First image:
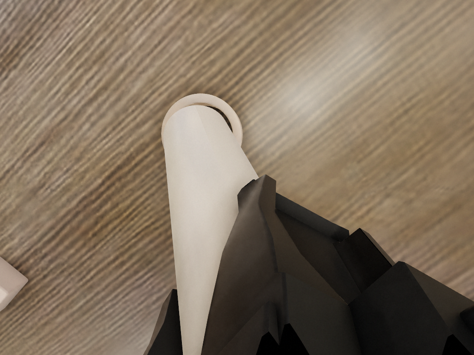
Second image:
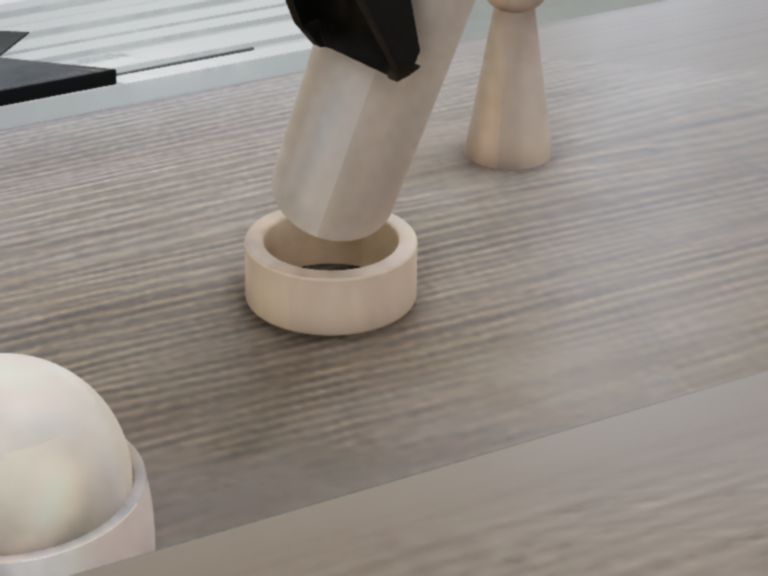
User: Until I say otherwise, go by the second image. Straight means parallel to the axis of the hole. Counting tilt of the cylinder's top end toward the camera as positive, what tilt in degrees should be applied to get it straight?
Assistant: -28.5°

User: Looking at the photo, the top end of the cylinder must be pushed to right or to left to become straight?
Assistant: left

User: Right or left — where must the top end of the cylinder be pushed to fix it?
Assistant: It must be pushed to the left.
